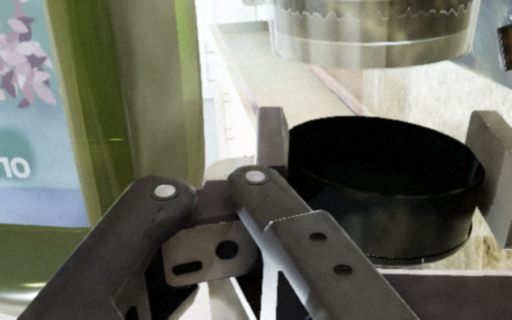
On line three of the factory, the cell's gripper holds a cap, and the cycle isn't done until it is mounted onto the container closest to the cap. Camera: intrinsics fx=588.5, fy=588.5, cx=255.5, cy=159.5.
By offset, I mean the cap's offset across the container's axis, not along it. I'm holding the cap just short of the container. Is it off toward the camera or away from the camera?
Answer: It's off away from the camera.
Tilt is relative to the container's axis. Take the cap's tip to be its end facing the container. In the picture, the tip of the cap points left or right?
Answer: right
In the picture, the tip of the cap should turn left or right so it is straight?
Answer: left
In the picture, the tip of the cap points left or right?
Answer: right
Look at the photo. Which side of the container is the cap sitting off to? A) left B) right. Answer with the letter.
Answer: B
